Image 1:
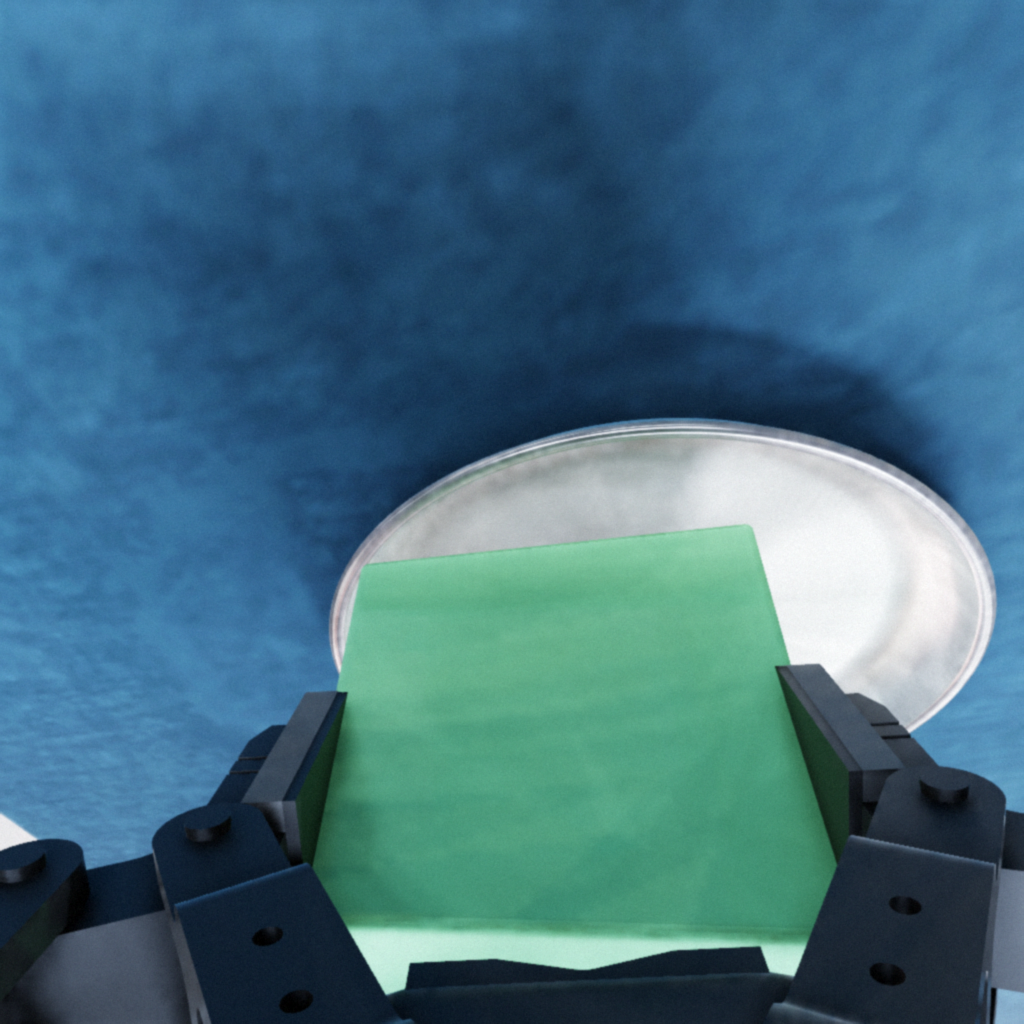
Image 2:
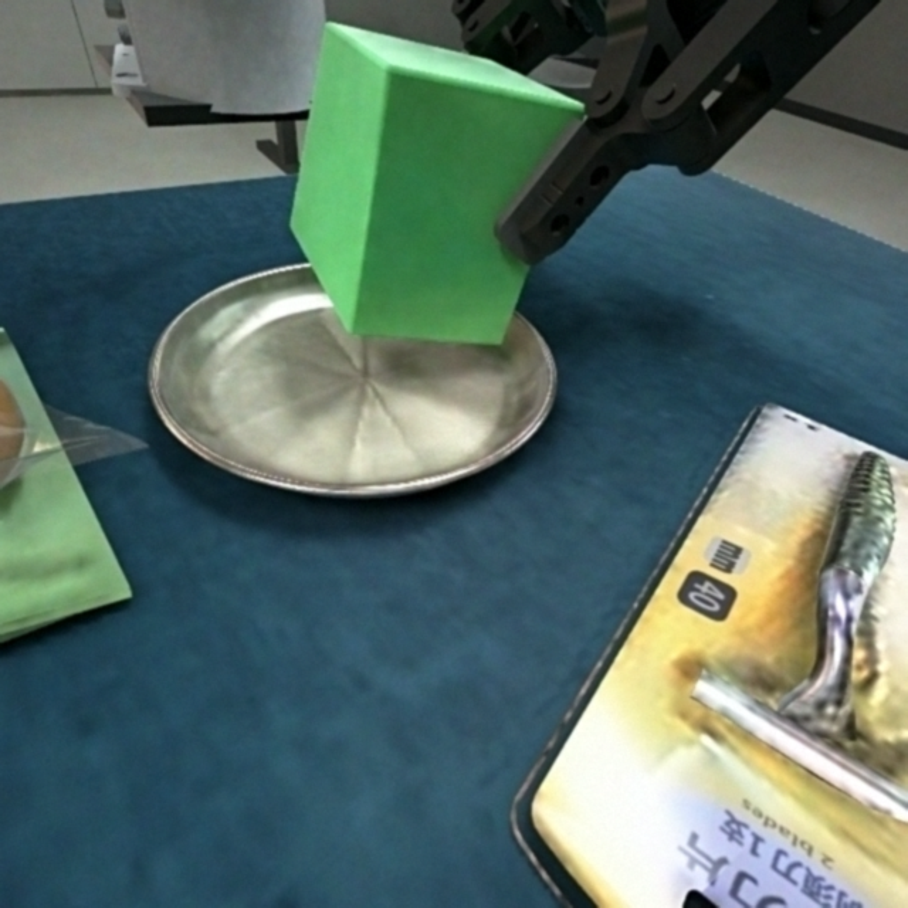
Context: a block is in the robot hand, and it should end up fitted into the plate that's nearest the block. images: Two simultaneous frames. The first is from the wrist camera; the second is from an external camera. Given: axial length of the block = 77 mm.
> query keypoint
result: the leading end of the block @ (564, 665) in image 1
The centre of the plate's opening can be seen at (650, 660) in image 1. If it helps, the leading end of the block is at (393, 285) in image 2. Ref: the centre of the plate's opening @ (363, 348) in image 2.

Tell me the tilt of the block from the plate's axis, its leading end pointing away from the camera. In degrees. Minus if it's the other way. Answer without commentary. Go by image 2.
-1
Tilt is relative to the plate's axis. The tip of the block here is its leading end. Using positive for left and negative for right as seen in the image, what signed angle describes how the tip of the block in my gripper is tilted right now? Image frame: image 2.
15°
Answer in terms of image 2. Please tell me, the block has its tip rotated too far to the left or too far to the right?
Too far to the left.
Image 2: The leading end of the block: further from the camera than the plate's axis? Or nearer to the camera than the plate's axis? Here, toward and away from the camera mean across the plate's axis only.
further
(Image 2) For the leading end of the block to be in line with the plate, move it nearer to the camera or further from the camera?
nearer
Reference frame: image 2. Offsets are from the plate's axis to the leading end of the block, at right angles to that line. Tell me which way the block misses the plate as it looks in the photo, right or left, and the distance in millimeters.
Right, 10.7 millimeters
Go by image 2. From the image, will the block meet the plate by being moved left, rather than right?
Yes
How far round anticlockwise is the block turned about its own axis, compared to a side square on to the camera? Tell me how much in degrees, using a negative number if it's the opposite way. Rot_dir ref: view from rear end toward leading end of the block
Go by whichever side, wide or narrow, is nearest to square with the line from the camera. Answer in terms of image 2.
30
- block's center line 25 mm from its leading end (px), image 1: (575, 763)
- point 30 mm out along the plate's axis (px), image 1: (663, 789)
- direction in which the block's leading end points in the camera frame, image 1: [-0.04, -0.55, 0.84]
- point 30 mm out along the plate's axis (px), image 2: (362, 268)
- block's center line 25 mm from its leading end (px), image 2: (414, 221)
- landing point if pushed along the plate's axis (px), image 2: (392, 315)
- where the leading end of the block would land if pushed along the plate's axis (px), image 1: (562, 614)
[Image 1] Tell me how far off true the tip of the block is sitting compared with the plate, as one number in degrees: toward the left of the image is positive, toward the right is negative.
4°
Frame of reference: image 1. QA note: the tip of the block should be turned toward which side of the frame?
Right
